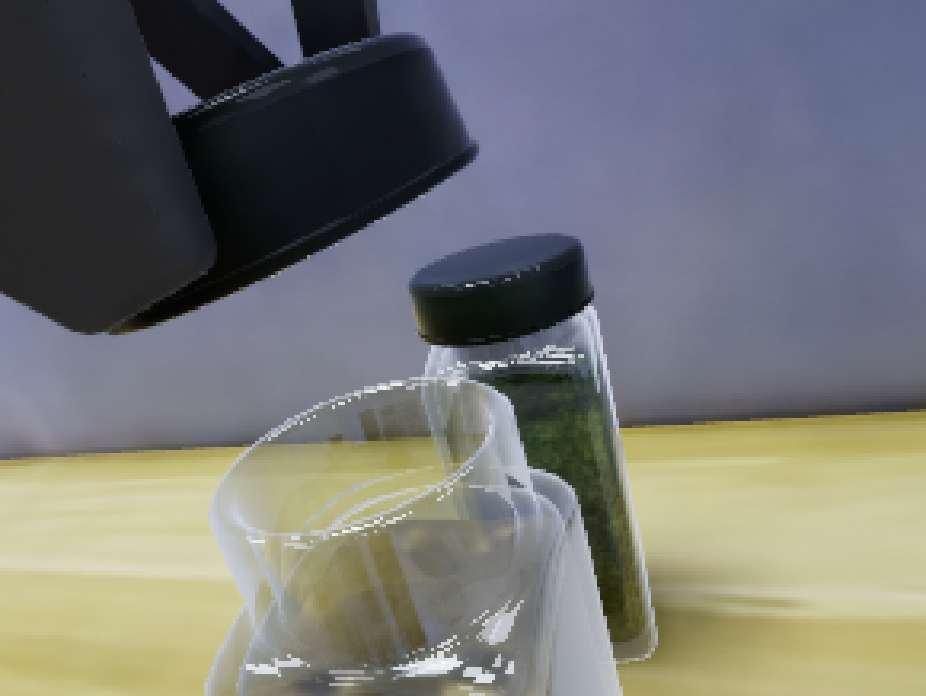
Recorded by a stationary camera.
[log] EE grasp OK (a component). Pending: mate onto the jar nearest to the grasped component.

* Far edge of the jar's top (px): (346, 391)

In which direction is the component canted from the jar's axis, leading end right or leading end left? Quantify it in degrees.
Right, 11°

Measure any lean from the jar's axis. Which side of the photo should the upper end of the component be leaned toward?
The right.
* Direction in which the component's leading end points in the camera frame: [0.40, 0.85, 0.35]
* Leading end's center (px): (304, 233)
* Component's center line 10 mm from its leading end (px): (256, 148)
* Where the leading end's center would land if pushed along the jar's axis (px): (373, 434)
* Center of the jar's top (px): (363, 442)
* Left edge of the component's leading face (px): (115, 327)
